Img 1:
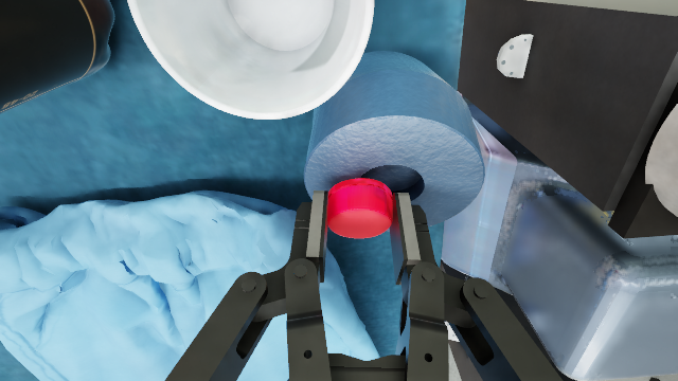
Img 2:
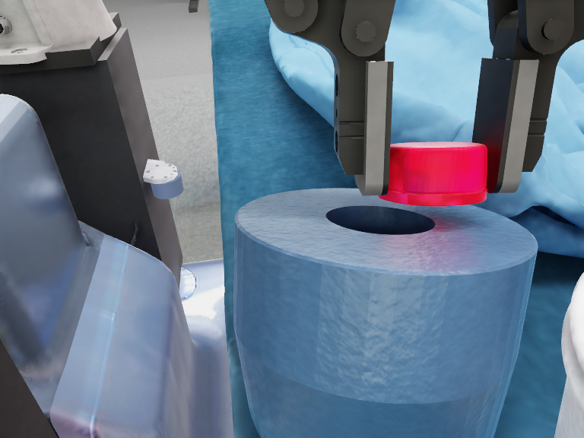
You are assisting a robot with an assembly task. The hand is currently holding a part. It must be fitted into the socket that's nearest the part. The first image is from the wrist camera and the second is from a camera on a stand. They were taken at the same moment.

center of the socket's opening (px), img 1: (390, 186)
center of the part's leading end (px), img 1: (359, 196)
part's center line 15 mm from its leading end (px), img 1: (360, 223)
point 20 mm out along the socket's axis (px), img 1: (391, 219)
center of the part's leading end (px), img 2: (430, 197)
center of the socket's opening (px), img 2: (379, 218)
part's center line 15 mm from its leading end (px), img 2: (433, 148)
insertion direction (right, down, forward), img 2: [-0.04, 0.96, 0.27]
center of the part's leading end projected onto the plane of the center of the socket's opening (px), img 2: (428, 219)
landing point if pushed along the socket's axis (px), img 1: (360, 185)
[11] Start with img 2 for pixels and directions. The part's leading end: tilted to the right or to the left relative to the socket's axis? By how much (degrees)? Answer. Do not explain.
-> right, 4 degrees
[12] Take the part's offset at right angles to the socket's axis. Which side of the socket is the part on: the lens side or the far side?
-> the far side
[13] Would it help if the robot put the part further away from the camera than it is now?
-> No
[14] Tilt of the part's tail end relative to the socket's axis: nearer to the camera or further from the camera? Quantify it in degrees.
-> further, 3 degrees
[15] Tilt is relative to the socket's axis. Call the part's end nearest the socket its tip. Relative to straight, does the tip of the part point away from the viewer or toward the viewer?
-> toward
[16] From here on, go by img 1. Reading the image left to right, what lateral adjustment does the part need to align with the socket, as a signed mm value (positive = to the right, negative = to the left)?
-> +15.2 mm
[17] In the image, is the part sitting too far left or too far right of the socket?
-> Left
